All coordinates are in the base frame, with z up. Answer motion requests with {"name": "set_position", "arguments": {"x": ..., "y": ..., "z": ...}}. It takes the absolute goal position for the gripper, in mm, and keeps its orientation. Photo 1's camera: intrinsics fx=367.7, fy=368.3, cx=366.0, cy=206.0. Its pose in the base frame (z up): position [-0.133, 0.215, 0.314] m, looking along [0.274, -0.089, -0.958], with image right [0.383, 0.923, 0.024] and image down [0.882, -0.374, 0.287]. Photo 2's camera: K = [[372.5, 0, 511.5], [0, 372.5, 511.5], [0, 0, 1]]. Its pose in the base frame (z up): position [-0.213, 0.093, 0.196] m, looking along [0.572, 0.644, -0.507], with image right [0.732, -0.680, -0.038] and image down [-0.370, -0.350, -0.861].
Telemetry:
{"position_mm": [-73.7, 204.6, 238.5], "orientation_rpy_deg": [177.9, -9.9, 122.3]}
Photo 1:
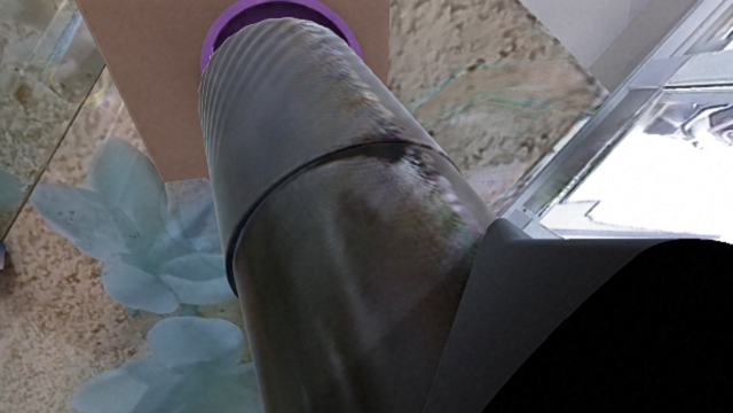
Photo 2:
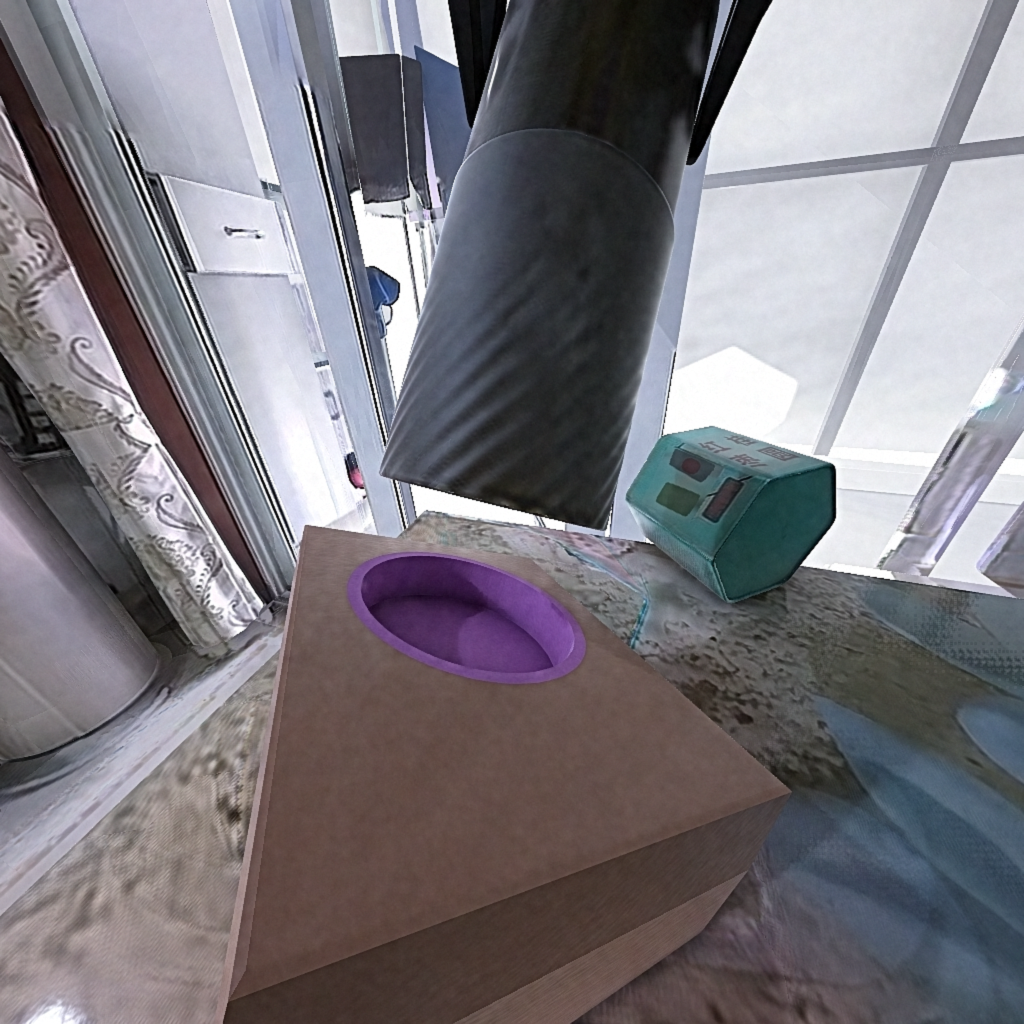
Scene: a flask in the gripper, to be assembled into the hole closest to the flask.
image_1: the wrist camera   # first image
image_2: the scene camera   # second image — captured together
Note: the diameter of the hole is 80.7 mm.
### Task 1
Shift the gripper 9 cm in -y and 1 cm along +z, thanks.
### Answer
{"name": "set_position", "arguments": {"x": -73.7, "y": 114.6, "z": 248.5}}
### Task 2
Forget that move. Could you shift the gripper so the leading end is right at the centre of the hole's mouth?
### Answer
{"name": "set_position", "arguments": {"x": -88.3, "y": 203.4, "z": 202.6}}
